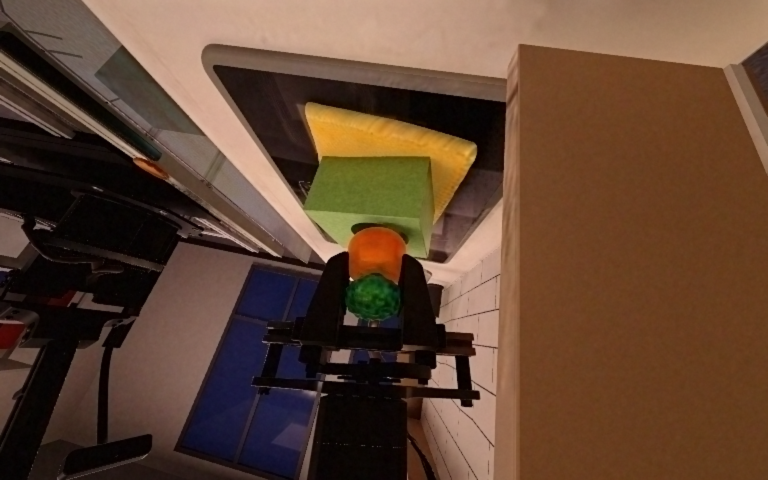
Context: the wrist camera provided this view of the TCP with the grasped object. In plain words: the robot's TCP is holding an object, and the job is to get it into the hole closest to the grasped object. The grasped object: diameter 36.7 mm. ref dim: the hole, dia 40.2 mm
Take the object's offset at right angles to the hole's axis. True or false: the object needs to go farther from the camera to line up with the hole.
True
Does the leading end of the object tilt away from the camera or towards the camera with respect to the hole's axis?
away
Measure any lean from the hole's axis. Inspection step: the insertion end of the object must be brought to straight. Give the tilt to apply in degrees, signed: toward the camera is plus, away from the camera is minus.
21°
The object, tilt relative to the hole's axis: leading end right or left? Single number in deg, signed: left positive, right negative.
7
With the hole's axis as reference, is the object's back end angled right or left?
right
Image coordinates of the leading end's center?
(377, 243)
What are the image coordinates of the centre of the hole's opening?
(379, 236)
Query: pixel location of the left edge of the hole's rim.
(350, 229)
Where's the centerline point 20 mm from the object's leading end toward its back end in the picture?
(376, 269)
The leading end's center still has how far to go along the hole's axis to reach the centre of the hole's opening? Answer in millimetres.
8.2 mm
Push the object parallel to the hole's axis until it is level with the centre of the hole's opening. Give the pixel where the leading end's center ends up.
(380, 232)
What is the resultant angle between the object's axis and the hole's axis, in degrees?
22
